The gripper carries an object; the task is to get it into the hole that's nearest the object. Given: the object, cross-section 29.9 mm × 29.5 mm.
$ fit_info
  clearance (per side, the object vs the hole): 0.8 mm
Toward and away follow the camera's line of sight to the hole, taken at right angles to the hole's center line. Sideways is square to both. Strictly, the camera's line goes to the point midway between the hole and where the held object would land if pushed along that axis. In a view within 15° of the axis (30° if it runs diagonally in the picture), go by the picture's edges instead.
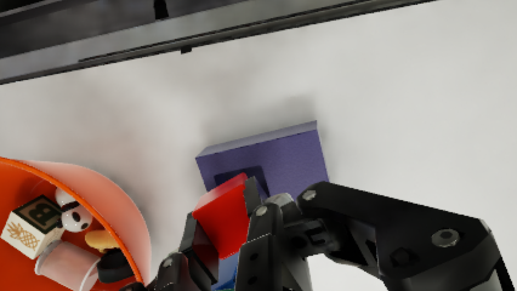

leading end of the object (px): (234,205)
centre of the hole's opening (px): (243,192)
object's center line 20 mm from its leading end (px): (232,217)
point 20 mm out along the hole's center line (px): (236,207)
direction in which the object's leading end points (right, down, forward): [0.04, -0.19, 0.98]
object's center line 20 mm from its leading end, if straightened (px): (225,223)
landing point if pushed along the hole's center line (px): (240,193)
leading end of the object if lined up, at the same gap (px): (237,205)
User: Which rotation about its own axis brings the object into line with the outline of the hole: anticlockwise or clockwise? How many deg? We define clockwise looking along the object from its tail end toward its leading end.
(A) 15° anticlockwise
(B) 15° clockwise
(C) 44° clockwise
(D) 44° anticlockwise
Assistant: B
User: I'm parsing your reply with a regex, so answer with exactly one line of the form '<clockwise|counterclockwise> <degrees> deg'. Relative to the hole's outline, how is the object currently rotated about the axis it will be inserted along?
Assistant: counterclockwise 15 deg
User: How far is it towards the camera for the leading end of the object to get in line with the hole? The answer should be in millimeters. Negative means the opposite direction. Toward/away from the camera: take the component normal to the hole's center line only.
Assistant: 1.0
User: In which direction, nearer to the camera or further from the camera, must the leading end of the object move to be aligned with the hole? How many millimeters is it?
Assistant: 1.0 mm nearer
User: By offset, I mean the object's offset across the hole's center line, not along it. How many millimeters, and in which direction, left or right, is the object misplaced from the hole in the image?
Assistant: 1.5 mm, left
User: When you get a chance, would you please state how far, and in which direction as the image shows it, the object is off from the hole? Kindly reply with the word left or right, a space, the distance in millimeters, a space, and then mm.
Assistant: left 1.5 mm
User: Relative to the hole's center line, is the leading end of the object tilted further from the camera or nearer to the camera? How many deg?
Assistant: 13° further
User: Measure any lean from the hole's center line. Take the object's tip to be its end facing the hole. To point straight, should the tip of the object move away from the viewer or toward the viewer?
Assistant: toward
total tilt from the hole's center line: 14°
